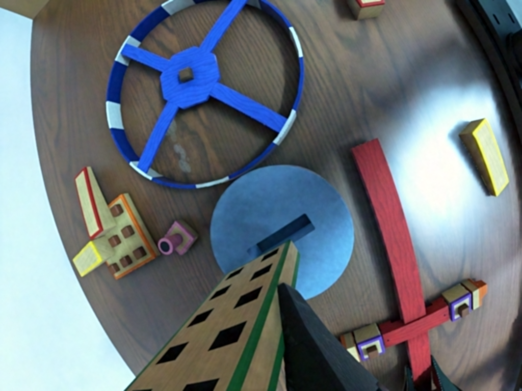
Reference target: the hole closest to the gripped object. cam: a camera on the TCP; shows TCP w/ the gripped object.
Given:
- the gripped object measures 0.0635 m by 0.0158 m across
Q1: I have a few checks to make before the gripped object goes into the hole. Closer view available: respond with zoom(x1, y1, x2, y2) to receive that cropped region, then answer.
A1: zoom(90, 111, 370, 391)
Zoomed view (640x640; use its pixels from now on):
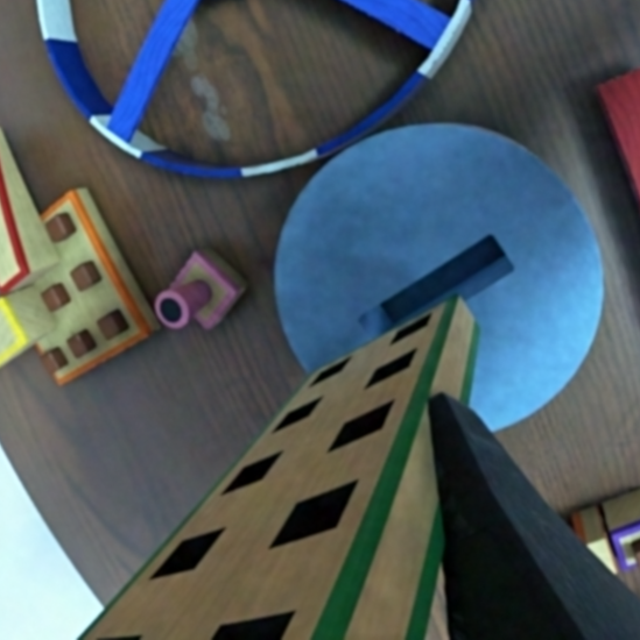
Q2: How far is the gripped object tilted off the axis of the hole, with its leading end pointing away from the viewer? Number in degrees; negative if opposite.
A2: 1
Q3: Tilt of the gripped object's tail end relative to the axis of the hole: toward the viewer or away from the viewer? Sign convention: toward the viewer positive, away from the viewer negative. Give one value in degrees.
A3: 1
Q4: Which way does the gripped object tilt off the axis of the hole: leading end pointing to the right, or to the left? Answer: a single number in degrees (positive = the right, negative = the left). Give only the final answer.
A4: 2
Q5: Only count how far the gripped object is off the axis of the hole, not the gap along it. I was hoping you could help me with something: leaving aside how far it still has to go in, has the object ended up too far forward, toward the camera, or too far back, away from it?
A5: back
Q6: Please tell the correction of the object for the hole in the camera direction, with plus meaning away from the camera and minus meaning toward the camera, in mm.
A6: -15.0 mm
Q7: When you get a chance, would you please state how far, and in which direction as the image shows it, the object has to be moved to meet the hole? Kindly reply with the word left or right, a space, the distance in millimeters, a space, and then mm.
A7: right 6.8 mm
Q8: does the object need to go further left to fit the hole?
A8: no
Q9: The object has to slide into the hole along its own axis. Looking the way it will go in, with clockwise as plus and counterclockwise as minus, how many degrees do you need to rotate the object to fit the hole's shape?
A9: -2°
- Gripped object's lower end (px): (392,353)
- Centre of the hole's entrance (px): (434,295)
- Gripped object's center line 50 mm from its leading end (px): (356,419)
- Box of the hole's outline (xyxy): [356, 232, 516, 351]
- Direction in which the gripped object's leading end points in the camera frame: [0.20, -0.10, 0.98]
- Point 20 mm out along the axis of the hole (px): (428,312)
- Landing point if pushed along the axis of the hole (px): (405,322)
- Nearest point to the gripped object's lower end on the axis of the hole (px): (425,323)
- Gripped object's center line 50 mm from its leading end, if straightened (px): (361,424)
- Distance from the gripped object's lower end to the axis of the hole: 0.0165 m
